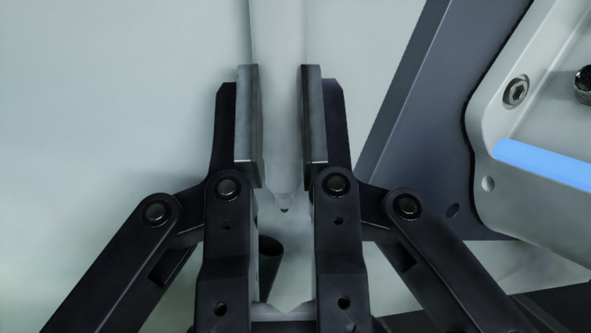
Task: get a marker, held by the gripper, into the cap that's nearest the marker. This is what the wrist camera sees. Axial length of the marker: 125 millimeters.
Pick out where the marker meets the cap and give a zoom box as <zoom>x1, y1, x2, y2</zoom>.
<zoom>200, 160, 330, 290</zoom>
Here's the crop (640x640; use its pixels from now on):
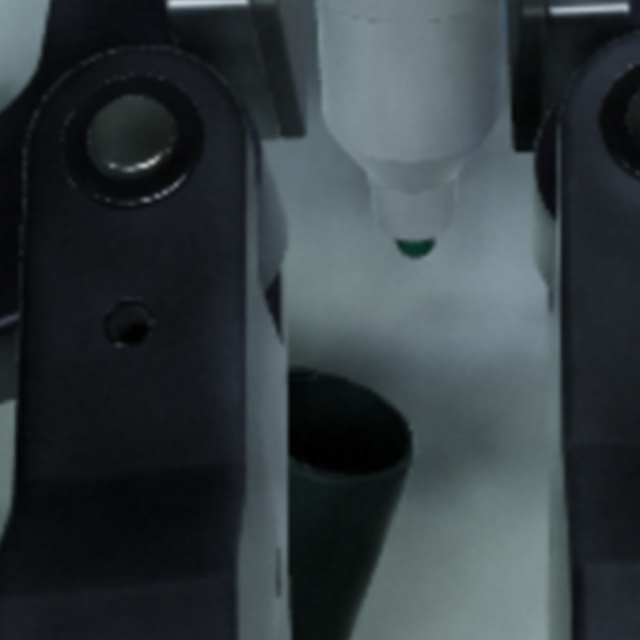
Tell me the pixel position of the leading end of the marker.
(416, 252)
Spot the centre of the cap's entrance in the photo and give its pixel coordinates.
(329, 422)
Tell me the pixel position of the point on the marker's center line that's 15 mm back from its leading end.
(412, 117)
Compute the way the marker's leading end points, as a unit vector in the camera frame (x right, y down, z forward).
[0.00, 0.83, 0.56]
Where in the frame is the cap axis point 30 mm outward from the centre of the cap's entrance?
(427, 136)
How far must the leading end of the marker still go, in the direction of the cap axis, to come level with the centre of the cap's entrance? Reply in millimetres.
17.9 mm
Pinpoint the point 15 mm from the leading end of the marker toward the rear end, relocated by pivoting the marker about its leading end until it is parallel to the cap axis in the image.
(466, 104)
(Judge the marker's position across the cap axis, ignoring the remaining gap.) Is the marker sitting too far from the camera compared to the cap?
Yes
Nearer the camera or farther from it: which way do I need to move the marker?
Nearer the camera.
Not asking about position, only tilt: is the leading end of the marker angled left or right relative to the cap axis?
Right
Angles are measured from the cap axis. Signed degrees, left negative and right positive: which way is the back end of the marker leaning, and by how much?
-16°
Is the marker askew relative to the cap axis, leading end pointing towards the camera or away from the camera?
Away
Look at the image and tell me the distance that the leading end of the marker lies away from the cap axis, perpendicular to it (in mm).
3.5
